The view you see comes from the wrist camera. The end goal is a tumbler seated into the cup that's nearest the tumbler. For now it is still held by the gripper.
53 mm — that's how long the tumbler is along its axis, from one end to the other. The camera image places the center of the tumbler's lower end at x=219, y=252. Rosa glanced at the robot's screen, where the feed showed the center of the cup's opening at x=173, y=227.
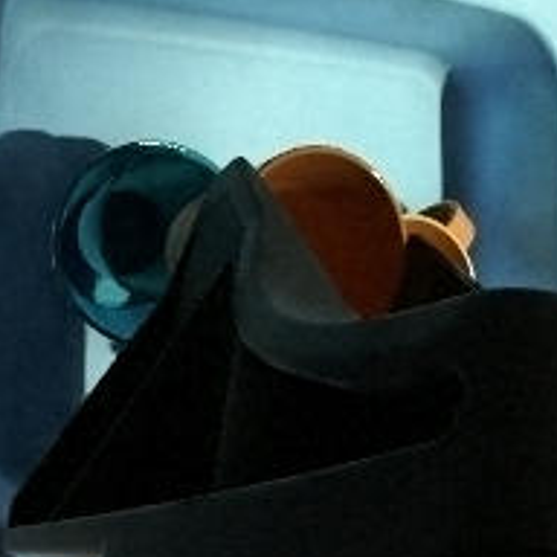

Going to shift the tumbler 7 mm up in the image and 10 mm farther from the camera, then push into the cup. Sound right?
No. That move goes the wrong way. Shift the tumbler 7 mm up in the image and 10 mm closer to the camera. Then guide it straight in.
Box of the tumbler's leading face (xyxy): [164, 194, 272, 311]
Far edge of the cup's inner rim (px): x=239, y=224
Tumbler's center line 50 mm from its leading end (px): x=318, y=249
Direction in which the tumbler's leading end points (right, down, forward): [-0.45, 0.07, 0.89]
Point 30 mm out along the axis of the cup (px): x=216, y=223
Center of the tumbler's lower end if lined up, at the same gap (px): x=182, y=226
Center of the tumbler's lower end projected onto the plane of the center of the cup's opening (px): x=209, y=252
